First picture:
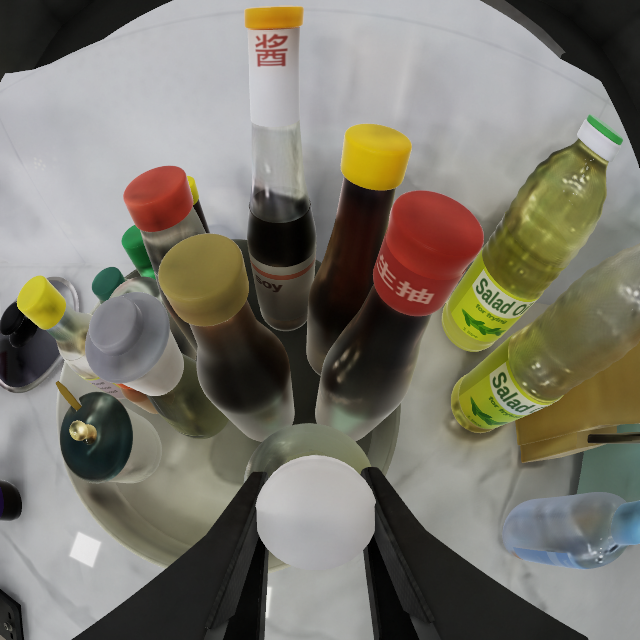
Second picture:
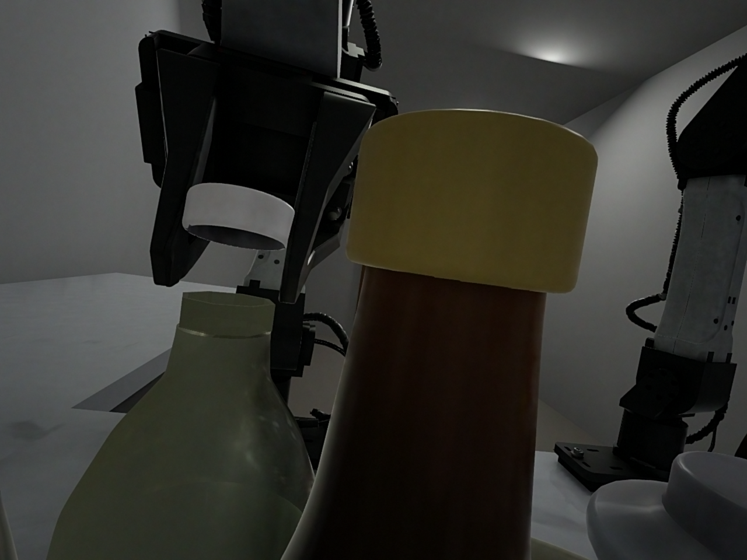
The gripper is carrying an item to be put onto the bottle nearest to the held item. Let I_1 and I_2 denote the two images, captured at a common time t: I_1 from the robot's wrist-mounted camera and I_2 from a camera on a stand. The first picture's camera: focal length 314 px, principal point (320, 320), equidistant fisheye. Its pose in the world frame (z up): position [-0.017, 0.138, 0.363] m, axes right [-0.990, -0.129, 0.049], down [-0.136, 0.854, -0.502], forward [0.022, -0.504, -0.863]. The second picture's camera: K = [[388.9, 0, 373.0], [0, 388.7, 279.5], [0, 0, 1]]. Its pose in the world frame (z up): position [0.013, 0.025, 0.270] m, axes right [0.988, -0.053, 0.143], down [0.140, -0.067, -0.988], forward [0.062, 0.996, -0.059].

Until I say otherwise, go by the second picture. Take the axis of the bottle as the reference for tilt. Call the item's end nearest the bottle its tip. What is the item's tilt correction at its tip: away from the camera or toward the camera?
The tip needs 11° away from the camera.
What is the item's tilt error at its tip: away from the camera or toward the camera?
The tip is off by 11° toward the camera.
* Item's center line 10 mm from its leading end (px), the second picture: (243, 207)
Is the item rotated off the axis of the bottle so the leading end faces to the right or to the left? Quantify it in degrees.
Left, 3 degrees
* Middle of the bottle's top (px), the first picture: (311, 486)
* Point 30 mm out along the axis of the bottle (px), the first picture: (314, 487)
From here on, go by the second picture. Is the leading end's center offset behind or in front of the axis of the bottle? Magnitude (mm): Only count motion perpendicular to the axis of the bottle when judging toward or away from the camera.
Behind, 6.2 mm
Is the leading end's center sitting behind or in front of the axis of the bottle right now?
Behind
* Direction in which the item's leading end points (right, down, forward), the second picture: [-0.12, 0.98, -0.14]
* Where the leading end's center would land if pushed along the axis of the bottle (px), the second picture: (230, 295)
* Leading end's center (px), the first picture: (315, 507)
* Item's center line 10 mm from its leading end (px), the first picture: (316, 517)
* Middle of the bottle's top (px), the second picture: (229, 298)
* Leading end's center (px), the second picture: (237, 239)
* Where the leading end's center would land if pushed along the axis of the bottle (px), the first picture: (313, 504)
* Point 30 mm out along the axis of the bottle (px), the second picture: (242, 193)
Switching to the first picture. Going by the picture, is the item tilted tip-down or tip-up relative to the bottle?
tip-up
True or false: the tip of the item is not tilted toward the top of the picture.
False
